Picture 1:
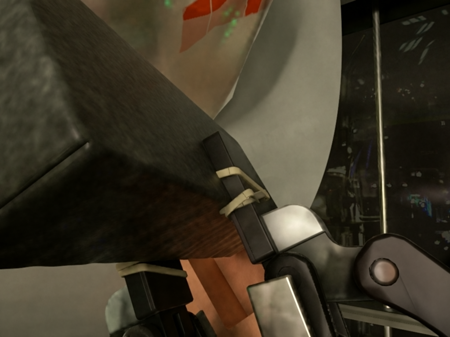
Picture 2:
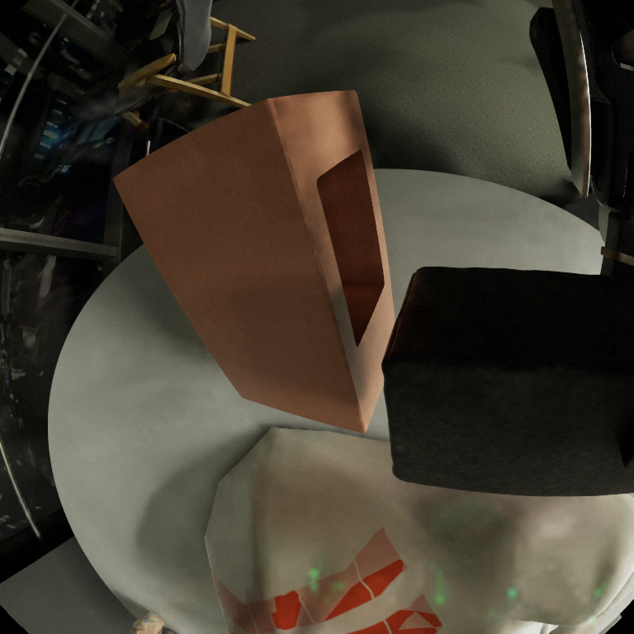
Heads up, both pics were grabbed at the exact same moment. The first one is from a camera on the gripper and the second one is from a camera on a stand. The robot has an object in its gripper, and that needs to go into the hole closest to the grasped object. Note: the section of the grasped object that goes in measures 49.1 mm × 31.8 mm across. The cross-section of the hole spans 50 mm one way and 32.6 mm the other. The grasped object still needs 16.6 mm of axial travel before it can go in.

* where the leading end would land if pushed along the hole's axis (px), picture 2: (341, 371)
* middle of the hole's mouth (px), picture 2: (360, 246)
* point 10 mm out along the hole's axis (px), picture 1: (219, 268)
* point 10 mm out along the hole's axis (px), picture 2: (395, 247)
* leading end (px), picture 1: (235, 197)
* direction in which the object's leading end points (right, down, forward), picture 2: [-0.88, -0.05, 0.47]
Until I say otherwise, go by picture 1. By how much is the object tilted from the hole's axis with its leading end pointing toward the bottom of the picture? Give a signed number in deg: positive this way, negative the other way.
-3
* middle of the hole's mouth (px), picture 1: (226, 268)
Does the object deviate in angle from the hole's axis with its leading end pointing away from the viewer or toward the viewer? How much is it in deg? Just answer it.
0°
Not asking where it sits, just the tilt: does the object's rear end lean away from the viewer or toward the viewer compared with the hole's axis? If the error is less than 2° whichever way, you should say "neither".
neither
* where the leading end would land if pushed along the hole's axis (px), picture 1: (245, 203)
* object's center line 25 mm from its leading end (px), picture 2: (503, 392)
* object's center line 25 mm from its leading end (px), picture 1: (215, 189)
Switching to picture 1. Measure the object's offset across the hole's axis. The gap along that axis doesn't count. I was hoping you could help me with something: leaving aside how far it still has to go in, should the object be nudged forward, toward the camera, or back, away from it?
back
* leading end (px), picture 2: (402, 382)
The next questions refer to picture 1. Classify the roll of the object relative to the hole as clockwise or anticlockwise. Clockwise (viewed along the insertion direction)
clockwise
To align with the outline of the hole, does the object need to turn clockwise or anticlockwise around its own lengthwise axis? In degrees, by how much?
anticlockwise, 6°
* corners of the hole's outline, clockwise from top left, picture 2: (315, 179), (361, 148), (385, 284), (357, 349)
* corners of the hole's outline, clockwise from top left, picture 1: (180, 246), (225, 211), (280, 293), (227, 331)
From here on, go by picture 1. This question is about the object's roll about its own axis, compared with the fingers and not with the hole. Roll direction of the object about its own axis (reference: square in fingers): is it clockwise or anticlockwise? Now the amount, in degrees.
anticlockwise, 4°
